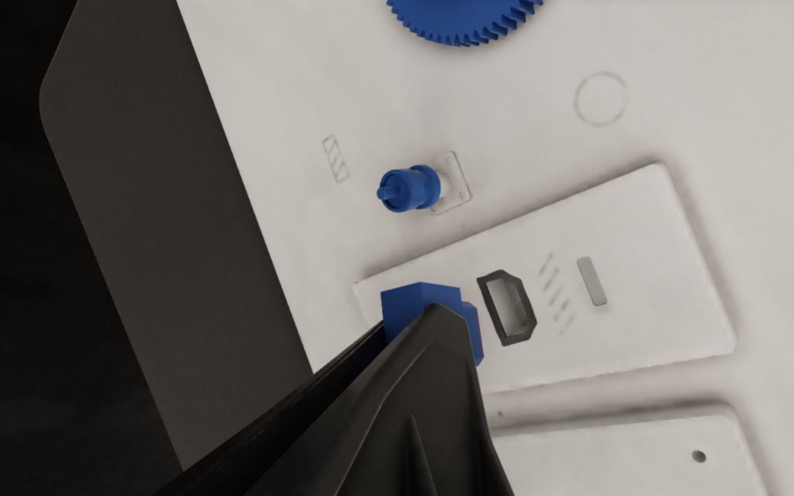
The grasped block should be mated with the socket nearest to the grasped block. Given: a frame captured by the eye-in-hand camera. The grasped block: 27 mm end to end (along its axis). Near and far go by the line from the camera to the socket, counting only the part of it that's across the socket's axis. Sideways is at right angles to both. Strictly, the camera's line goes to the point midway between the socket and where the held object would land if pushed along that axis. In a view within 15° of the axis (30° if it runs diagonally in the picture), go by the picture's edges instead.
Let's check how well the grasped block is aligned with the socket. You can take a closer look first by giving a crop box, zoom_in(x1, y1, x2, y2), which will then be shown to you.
zoom_in(410, 210, 580, 380)
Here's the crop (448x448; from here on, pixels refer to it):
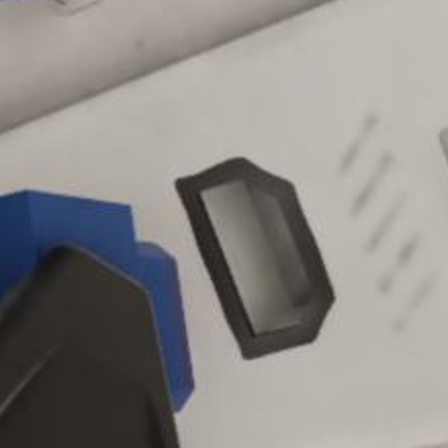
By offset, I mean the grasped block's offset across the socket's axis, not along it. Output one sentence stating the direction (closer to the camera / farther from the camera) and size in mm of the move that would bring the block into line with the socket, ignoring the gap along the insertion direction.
Move it 4.0 mm farther from the camera.
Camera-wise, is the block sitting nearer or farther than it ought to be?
nearer
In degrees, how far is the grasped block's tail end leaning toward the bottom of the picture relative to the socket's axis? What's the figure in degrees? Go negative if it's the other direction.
-16
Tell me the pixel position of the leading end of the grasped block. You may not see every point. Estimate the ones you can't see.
(151, 329)
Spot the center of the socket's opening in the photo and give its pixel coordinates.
(258, 255)
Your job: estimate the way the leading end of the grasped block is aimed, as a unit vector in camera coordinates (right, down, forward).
[0.62, 0.14, 0.77]
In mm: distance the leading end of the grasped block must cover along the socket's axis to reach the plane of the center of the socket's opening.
31.7 mm
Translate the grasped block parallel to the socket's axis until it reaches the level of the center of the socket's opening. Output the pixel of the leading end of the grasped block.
(287, 244)
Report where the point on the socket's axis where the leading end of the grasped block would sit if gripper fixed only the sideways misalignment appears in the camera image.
(120, 340)
